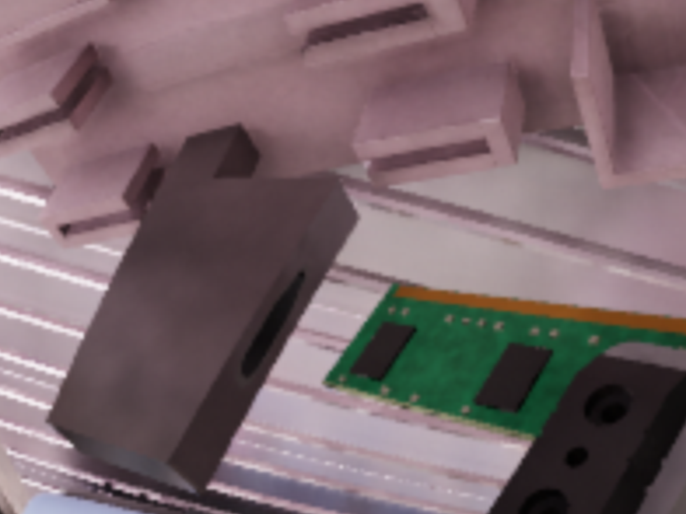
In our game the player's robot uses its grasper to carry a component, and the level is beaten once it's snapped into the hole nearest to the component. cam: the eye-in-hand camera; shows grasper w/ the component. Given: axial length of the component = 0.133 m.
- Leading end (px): (359, 334)
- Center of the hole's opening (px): (274, 322)
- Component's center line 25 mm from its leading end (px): (448, 351)
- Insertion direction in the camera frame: [-0.92, -0.07, 0.39]
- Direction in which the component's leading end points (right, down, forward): [-0.79, -0.08, 0.61]
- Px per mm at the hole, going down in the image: 4.7
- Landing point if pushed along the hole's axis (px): (281, 324)
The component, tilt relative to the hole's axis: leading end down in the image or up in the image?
Up
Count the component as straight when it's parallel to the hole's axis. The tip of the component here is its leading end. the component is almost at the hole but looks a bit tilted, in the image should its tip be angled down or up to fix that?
its tip should be angled down.
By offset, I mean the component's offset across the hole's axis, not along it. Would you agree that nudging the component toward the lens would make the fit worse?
No
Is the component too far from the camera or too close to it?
Too far from the camera, by 2.3 mm.
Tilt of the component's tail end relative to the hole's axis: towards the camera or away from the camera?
Towards
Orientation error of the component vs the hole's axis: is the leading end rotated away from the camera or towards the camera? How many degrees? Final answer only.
14.8° away
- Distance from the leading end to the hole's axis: 2.3 mm
